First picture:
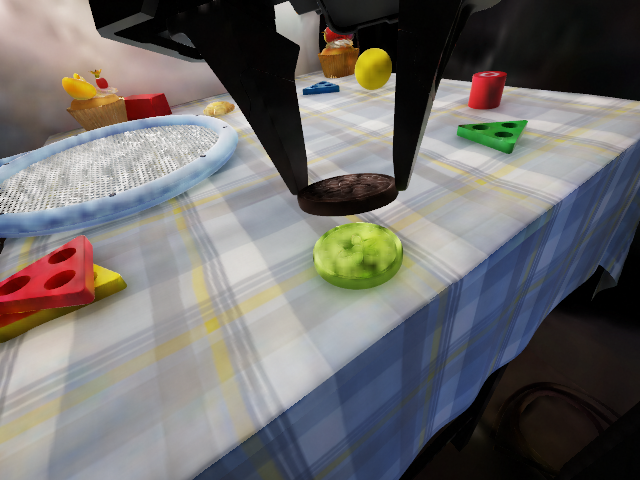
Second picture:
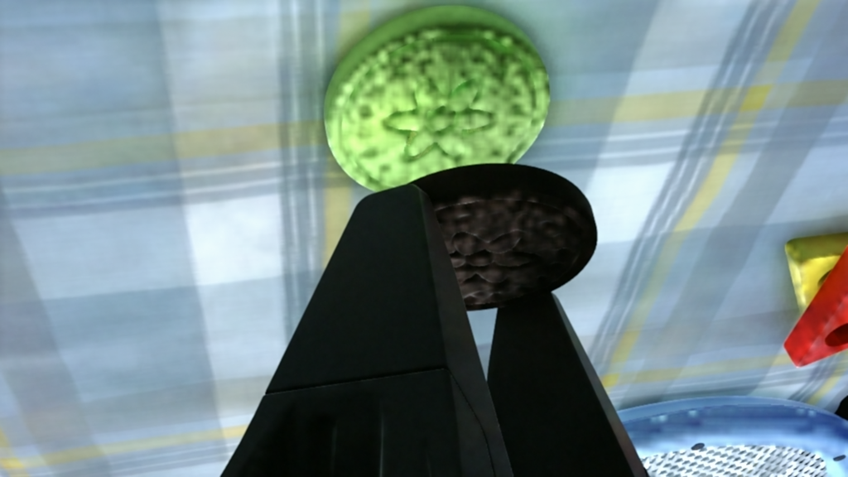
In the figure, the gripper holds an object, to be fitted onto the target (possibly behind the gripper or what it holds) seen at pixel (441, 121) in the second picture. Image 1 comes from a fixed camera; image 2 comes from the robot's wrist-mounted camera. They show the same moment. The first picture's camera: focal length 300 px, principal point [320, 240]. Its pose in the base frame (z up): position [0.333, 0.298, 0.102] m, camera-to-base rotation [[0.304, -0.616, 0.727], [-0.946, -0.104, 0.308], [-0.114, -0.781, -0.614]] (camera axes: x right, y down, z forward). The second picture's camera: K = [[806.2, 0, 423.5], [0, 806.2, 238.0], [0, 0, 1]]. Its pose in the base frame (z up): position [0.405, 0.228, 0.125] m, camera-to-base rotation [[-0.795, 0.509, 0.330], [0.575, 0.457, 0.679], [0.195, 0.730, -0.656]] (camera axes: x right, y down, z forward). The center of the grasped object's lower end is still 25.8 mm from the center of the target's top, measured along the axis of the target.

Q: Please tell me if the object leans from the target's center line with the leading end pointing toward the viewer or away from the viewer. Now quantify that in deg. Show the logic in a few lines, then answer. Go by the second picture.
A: If it were straight, the object would be seen about 50° from end-on
It's seen about 60° from end-on
Its rear end leans 60 - 50 = 10° away from the viewer, so its leading end points toward the viewer
So: 10 deg toward

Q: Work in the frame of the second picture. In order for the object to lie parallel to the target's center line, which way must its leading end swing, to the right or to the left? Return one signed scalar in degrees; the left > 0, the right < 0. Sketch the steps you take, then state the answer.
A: Leading end at [477, 230]
10 mm back along its center line: [485, 280]
If it were straight, that would be at [491, 273]
The difference has a component of 7.5 px to the left
At about 5.94 px/mm, that's 7.5 / 5.94 = 1.3 mm
Its rear end leans asin(1.3 / 10) = 7° that way, so its leading end points to the right
So: 7

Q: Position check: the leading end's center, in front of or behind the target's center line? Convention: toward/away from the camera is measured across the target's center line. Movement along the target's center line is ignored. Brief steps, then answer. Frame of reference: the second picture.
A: The second picture: leading end at [477, 230], target at [441, 121]
The first picture: leading end at [347, 199], target at [356, 247]
Let g be the gap along the axis, d the offset away from the second picture's camera, and s the offset to the right in the second picture
s ≈ 0.0 mm
In the second picture it looks 19.9 mm out along the axis: 0.66 g + 0.75 d = 19.9
In the first picture it looks -3.1 mm across the axis (right is positive): -0.82 d - 0.57 s = -3.1
Solving: g = 25.9 mm, d = 3.8 mm
So: behind

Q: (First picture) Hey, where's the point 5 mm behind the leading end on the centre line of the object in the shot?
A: [345, 188]

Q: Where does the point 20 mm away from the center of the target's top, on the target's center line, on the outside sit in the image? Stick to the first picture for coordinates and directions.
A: [355, 213]

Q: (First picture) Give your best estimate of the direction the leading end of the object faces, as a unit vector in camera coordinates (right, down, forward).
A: [0.17, 0.89, 0.43]

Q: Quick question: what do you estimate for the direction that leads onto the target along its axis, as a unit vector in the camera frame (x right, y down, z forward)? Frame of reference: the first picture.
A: [0.11, 0.78, 0.61]

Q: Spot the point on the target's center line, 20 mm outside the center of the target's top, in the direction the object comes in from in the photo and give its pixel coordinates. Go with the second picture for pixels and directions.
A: [465, 193]

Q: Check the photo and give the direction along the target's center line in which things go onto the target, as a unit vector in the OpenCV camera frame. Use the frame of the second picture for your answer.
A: [-0.20, -0.73, 0.66]

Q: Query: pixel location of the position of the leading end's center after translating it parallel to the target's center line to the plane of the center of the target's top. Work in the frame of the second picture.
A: [445, 135]

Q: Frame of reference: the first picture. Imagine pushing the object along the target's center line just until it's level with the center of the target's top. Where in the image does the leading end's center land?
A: [350, 244]
